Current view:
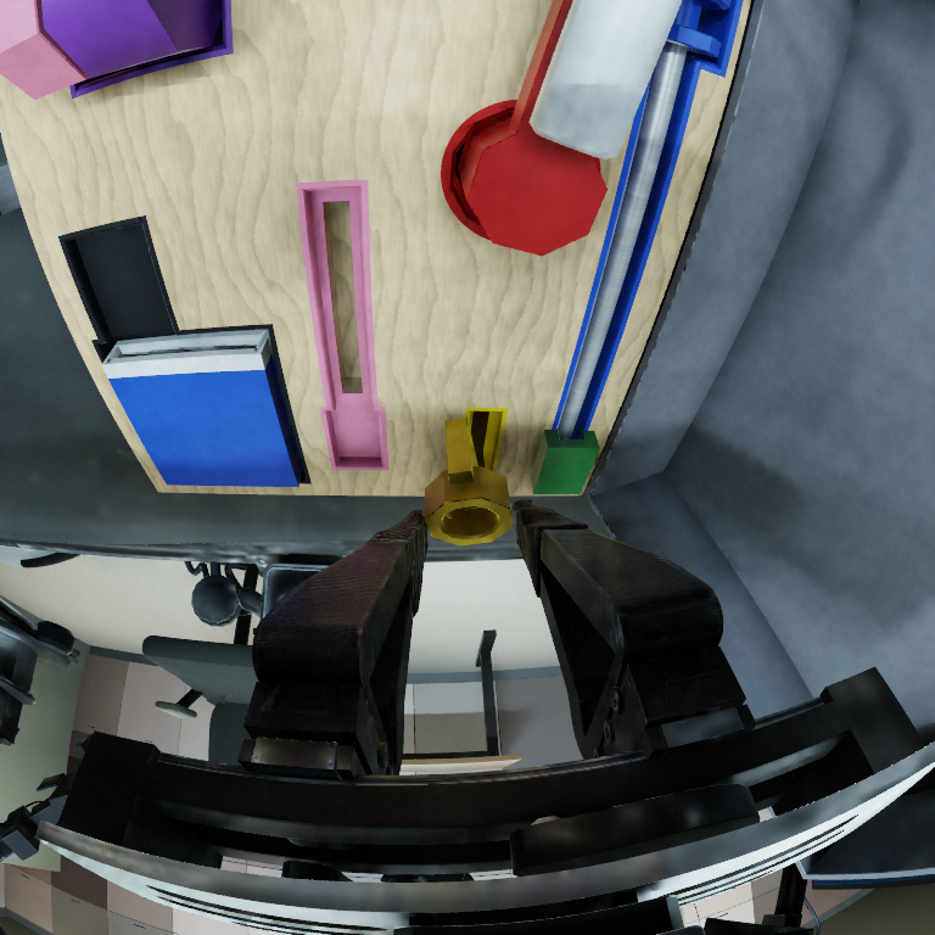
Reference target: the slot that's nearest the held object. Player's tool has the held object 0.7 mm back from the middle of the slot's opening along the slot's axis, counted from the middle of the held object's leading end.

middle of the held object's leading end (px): (465, 454)
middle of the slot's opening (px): (480, 452)
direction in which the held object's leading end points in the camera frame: [-0.05, -0.78, 0.63]
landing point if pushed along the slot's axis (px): (465, 452)
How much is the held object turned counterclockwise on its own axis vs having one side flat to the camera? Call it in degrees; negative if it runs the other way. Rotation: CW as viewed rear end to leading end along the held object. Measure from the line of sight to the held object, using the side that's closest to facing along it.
6.8
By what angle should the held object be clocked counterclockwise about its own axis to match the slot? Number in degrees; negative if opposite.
-13.8
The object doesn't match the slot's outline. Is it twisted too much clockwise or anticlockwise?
anticlockwise
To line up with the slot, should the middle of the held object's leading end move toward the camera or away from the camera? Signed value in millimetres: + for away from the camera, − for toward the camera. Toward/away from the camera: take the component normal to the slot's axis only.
0.4
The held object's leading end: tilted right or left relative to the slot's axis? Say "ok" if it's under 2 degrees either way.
ok
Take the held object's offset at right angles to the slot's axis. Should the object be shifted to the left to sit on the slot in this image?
No
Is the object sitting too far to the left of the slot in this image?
Yes
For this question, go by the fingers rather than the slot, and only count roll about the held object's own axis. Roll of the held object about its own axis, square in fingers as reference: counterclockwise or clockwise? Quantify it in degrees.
7.8 degrees counterclockwise
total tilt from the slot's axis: 0.3 degrees
